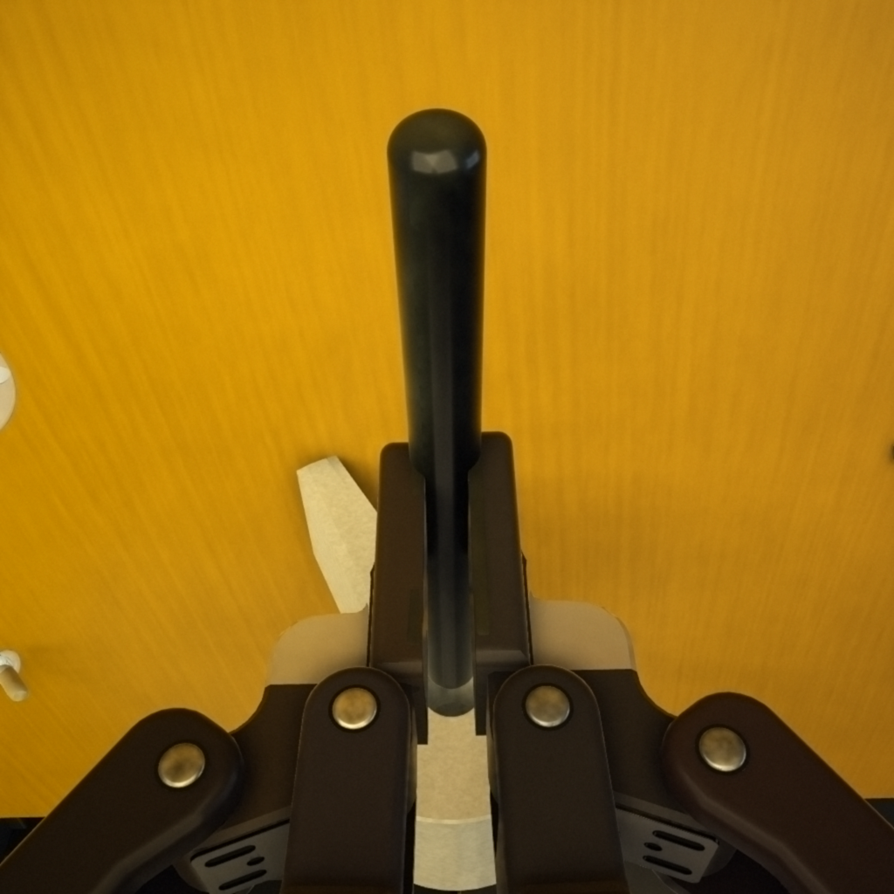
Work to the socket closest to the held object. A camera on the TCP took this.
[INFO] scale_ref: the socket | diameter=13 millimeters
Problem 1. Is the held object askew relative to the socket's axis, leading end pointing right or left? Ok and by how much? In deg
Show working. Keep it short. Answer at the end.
Leading end at (451, 670)
50 mm back along its center line: (447, 533)
If it were straight, that would be at (442, 505)
The difference has a component of 3.5 px right
At about 6.32 px/mm, that's 3.5 / 6.32 = 0.6 mm
Its tail end leans asin(0.6 / 50) = 1° that way, so its leading end points left
Answer: left, 1°
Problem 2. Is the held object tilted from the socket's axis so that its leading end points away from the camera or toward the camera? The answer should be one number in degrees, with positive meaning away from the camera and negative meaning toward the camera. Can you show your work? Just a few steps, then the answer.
If it were straight, the held object would be seen about 31° from end-on
It's seen about 25° from end-on
Its tail end leans 31 - 25 = 6° toward the camera, so its leading end points away from the camera
Answer: 6
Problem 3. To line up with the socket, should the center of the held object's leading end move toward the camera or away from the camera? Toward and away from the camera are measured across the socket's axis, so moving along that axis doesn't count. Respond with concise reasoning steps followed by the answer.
Leading end at (451, 670), socket at (451, 689)
Gap along the axis ≈ 22.6 mm
Pushed straight in, it lands at (453, 725)
Its miss has a component of 36.0 px toward the camera
Scale that way ≈ 4.18 px/mm
Offset = 36.0 / 4.18 = 8.6 mm
Answer: away
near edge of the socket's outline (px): (453, 717)
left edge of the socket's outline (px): (422, 691)
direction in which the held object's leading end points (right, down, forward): [0.01, 0.61, 0.79]
